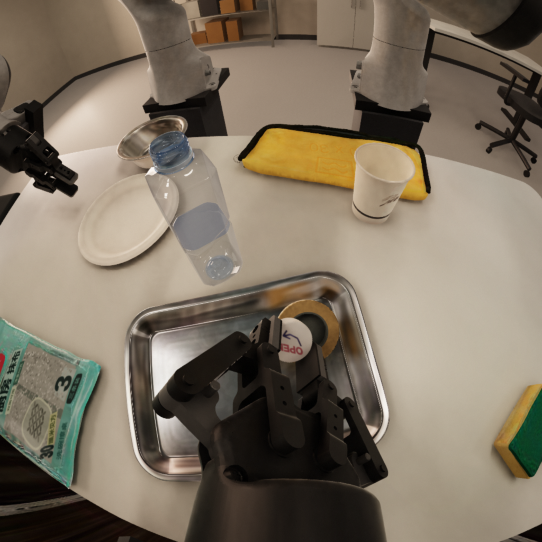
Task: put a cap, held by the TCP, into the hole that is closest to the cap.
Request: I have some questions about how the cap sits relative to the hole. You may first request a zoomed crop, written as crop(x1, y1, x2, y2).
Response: crop(210, 270, 340, 400)
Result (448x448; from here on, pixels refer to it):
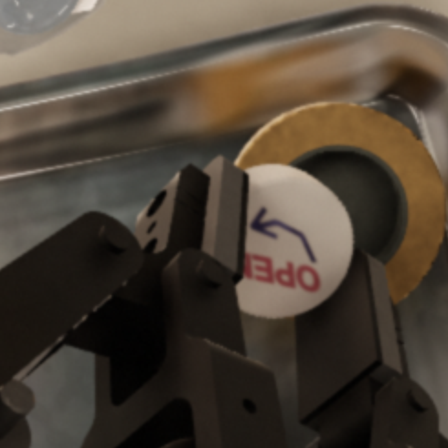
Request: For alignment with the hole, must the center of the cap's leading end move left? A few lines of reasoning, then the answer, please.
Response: Leading end at (267, 234), hole at (336, 215)
Gap along the axis ≈ 34.3 mm
Pushed straight in, it lands at (262, 210)
Its miss has a component of 74.8 px left
Scale that way ≈ 3.95 px/mm
Offset = 74.8 / 3.95 = 18.9 mm
=> no
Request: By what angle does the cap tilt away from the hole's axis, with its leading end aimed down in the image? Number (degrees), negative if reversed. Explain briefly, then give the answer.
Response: Leading end at (267, 234)
10 mm back along its center line: (280, 248)
If it were straight, that would be at (269, 243)
The difference has a component of 5.1 px down in the image
At about 4.68 px/mm, that's 5.1 / 4.68 = 1.1 mm
Its rear end leans asin(1.1 / 10) = 6° that way, so its leading end points up in the image
=> -6
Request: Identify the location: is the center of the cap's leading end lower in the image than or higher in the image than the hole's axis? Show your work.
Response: Leading end at (267, 234), hole at (336, 215)
Gap along the axis ≈ 34.3 mm
Pushed straight in, it lands at (262, 210)
Its miss has a component of 5.7 px up in the image
Scale that way ≈ 3.87 px/mm
Offset = 5.7 / 3.87 = 1.5 mm
=> higher
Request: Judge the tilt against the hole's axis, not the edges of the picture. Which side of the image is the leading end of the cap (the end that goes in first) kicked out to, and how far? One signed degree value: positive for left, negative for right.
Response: 13°
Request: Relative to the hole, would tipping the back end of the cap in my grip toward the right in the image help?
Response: No
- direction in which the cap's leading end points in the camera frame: [-0.21, -0.05, 0.98]
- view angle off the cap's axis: 23°
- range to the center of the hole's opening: 24.6 cm
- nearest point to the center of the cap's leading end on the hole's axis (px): (353, 240)
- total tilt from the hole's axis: 15°
